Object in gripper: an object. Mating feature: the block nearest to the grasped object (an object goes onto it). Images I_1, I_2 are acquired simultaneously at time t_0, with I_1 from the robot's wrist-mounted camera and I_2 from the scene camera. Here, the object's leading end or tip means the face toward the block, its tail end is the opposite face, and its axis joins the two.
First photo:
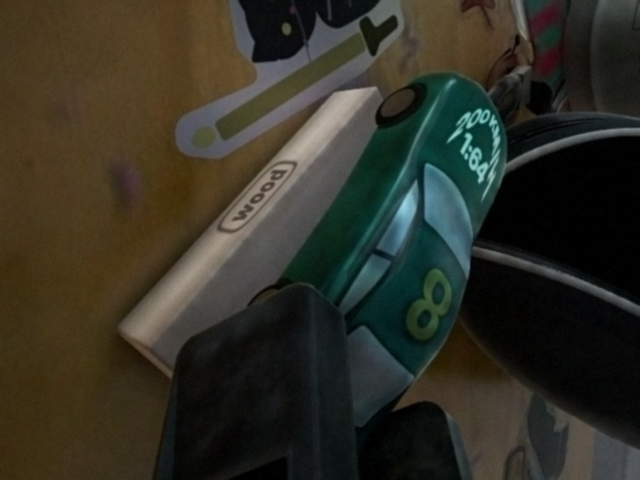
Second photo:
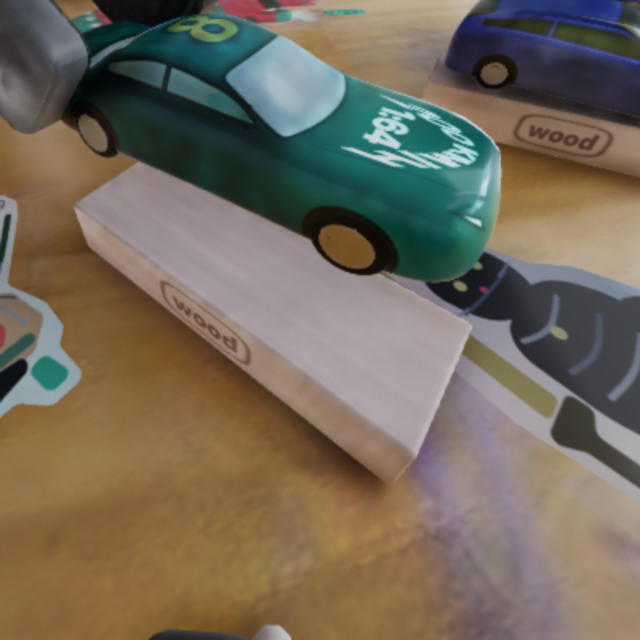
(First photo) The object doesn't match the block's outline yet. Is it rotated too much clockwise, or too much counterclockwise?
It's rotated too much counterclockwise.
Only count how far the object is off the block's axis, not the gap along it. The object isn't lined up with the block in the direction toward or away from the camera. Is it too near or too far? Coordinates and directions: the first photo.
Too near
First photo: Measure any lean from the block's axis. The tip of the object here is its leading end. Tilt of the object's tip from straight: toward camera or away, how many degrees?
Away, 2°
